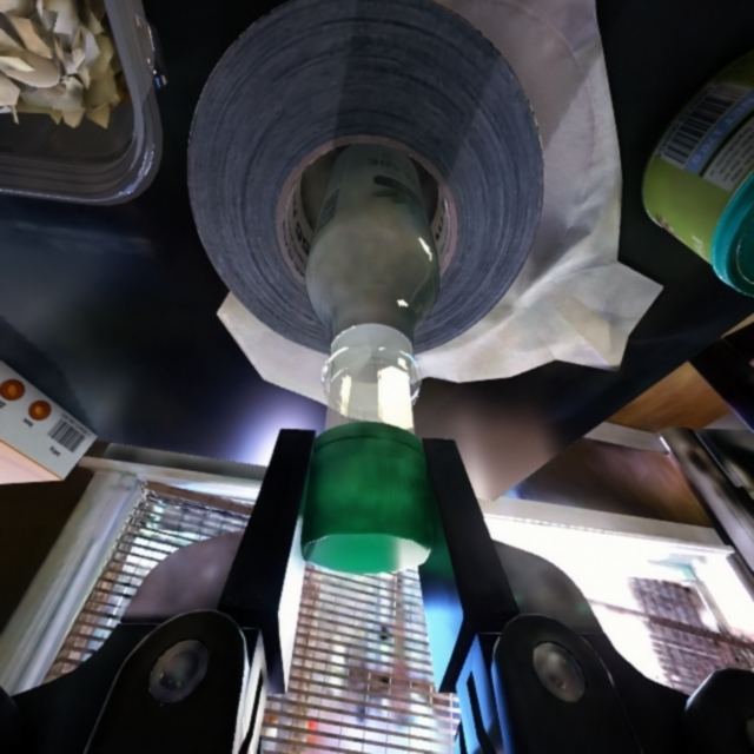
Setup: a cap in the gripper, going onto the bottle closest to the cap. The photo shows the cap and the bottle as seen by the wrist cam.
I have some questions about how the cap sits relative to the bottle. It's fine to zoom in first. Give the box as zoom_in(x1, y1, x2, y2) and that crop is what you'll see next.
zoom_in(300, 390, 500, 590)
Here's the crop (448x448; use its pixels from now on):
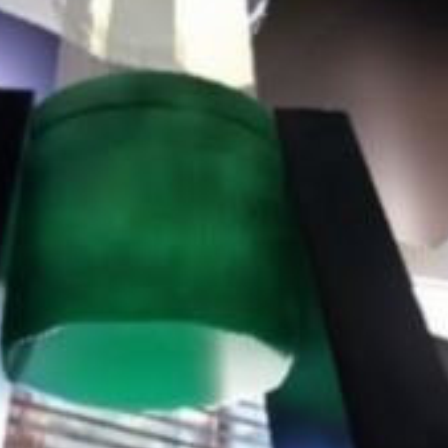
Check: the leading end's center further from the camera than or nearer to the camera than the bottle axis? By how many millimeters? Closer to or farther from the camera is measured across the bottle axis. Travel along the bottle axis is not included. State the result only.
0.7 mm further
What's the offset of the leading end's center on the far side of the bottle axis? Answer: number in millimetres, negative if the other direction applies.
+0.7
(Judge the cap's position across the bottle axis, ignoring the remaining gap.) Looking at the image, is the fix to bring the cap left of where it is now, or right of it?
The fix is to bring it right.
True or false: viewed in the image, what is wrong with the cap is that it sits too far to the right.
False
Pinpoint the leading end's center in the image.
[151, 145]
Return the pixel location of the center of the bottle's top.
[158, 130]
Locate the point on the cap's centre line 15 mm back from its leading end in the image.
[147, 299]
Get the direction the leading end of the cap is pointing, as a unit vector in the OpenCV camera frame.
[0.00, -0.72, 0.69]
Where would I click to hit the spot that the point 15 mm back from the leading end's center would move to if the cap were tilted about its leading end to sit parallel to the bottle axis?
[148, 300]
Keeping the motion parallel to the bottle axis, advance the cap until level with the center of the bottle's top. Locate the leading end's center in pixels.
[151, 133]
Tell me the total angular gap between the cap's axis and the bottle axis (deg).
1
